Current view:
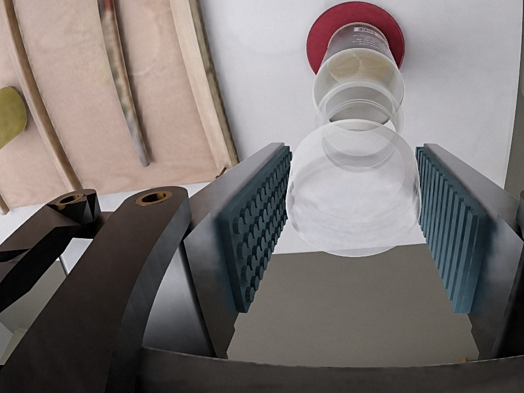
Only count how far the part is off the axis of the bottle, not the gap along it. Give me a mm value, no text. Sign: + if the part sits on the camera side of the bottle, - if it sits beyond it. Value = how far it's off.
4.6
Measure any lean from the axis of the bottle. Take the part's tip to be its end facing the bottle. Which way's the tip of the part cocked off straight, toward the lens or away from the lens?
Toward
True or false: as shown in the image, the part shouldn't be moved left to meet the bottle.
True
